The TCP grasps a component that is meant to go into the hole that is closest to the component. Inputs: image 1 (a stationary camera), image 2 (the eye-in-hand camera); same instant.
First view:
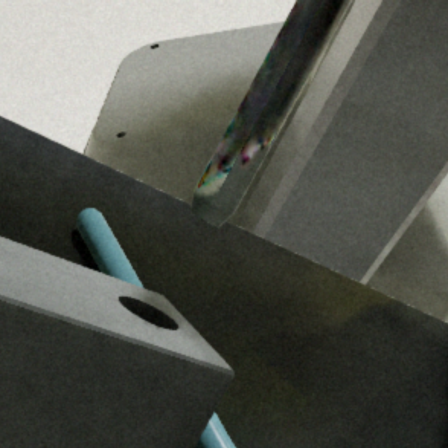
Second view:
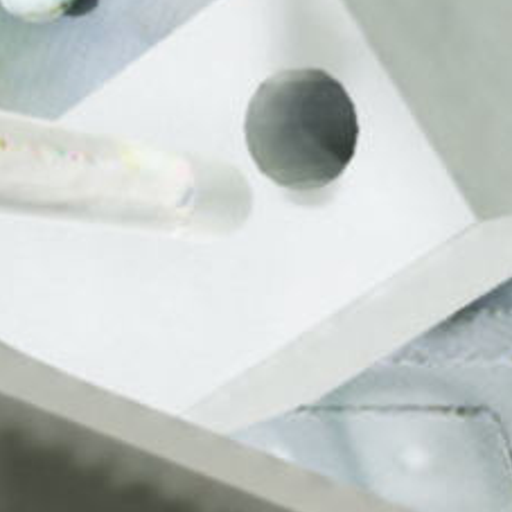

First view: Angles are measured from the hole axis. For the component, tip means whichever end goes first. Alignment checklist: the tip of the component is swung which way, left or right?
left
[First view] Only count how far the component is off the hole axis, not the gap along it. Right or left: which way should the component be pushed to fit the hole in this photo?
It should be pushed to the left.
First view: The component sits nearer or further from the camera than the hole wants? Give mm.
Nearer, 5 mm.
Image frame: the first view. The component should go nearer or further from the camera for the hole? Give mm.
Further, 5 mm.
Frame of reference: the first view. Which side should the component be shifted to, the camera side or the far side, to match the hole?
The far side, 5 mm.
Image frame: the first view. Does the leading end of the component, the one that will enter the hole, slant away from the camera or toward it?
toward
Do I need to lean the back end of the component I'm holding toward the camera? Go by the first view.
Yes.
